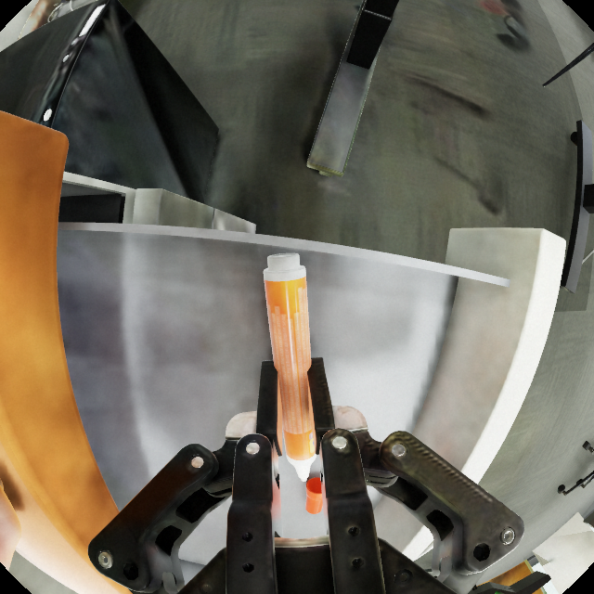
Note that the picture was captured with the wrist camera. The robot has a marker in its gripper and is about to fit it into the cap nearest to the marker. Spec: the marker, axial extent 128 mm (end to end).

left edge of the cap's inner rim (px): [307, 484]
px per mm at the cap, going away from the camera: 1.2
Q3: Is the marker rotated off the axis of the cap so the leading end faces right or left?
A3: right
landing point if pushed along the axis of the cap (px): [302, 489]
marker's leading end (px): [304, 479]
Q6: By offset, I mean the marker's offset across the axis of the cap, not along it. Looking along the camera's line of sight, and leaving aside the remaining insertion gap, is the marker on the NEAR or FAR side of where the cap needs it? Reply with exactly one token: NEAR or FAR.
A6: NEAR
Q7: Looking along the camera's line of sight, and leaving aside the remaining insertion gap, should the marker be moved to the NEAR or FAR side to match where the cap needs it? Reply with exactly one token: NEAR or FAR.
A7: FAR
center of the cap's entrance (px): [317, 485]
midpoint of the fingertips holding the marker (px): [293, 373]
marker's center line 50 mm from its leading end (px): [298, 420]
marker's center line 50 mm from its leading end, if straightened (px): [311, 415]
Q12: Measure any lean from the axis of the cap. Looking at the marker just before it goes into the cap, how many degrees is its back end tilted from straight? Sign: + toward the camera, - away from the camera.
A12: +5°
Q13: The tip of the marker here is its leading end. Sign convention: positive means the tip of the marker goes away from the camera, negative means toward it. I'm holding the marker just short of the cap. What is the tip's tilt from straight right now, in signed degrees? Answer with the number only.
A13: 5
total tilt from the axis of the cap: 8°
